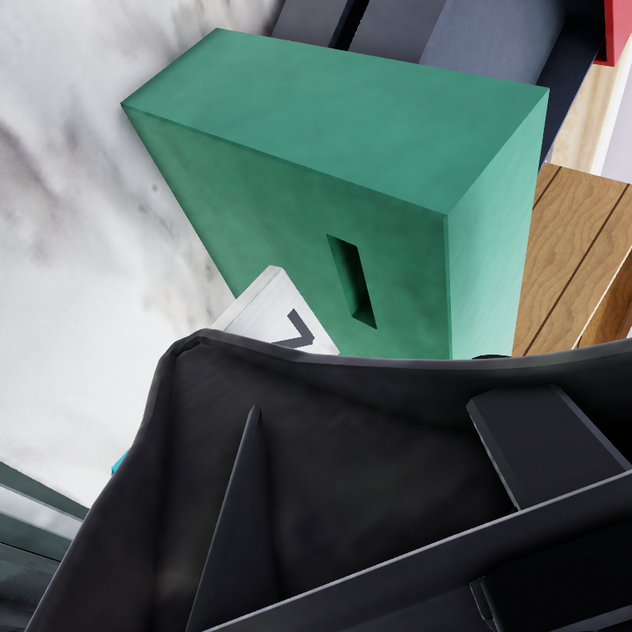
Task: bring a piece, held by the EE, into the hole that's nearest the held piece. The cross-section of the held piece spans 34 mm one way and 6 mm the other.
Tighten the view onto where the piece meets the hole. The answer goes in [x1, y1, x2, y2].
[200, 210, 410, 420]
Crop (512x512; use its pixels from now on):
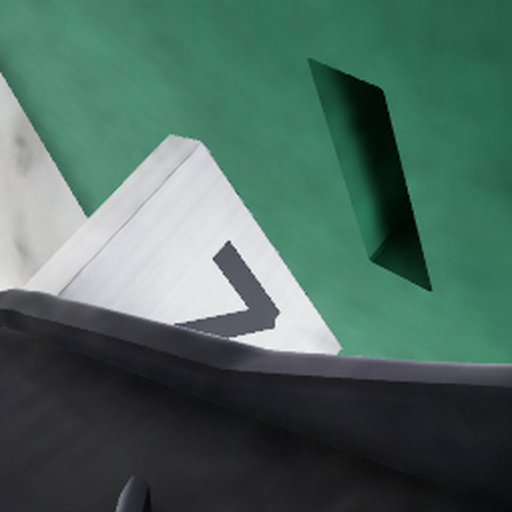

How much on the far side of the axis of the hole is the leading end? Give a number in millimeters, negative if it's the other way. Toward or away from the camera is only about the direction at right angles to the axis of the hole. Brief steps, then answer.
Leading end at (261, 245), hole at (375, 185)
Gap along the axis ≈ 14.0 mm
Pushed straight in, it lands at (334, 160)
Its miss has a component of 7.4 px away from the camera
Scale that way ≈ 3.63 px/mm
Offset = 7.4 / 3.63 = 2.0 mm
Final answer: 2.0

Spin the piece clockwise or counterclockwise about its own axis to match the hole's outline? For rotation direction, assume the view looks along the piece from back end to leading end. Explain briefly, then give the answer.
Across its leading end, its midline runs from (185, 136) to (327, 341)
Matched to the hole, that would run from (222, 149) to (294, 325)
So it's rolled about 19° counterclockwise
Final answer: clockwise

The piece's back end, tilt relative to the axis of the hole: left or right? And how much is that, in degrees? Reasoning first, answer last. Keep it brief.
Leading end at (261, 245)
10 mm back along its center line: (205, 309)
If it were straight, that would be at (206, 310)
The difference has a component of 1.1 px left
At about 9.03 px/mm, that's 1.1 / 9.03 = 0.1 mm
Its back end leans asin(0.1 / 10) = 1° that way, so its leading end points right
Final answer: 1° left
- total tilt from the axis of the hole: 1°
